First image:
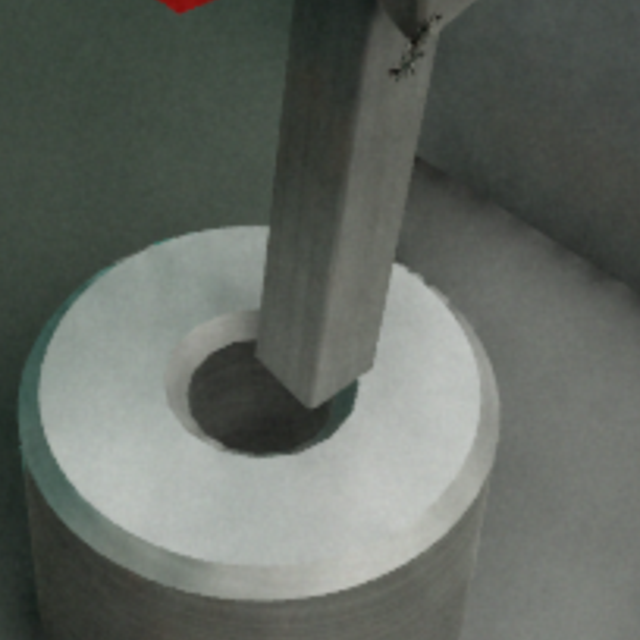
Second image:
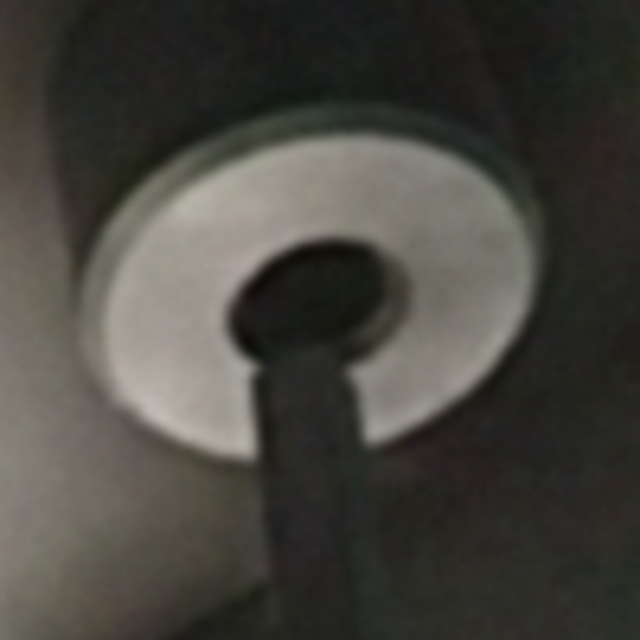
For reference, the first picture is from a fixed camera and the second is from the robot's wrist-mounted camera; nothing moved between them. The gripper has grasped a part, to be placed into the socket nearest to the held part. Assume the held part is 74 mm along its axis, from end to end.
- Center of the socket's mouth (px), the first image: [261, 380]
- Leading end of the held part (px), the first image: [313, 362]
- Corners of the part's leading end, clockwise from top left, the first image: [250, 355], [318, 311], [376, 368], [309, 415]
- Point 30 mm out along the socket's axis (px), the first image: [270, 133]
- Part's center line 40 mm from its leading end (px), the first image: [363, 38]
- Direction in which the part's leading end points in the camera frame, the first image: [-0.11, 0.66, 0.74]
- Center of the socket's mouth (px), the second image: [319, 308]
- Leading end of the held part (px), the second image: [302, 377]
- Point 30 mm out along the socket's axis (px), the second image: [388, 552]
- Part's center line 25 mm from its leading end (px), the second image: [328, 589]
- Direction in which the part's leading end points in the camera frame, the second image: [-0.08, -0.80, 0.60]
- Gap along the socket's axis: 4 mm
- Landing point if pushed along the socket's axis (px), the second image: [293, 344]
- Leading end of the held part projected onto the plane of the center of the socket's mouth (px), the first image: [311, 394]

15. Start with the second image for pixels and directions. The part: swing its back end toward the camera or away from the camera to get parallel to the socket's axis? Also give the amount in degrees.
Toward, 0.1°

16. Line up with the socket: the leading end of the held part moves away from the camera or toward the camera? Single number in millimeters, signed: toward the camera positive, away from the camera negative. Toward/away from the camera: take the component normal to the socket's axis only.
4

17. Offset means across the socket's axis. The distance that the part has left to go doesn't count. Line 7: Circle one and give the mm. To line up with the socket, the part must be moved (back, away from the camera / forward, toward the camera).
Forward, toward the camera, 4 mm

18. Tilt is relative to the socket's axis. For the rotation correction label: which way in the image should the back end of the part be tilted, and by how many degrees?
Right, 6.2°

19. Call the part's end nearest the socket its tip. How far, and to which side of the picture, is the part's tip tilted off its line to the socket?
6.2° to the right

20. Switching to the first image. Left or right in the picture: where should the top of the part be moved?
Left

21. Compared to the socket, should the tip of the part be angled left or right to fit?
Right.

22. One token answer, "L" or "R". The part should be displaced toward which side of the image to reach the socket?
L

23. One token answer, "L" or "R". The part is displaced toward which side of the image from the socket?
R
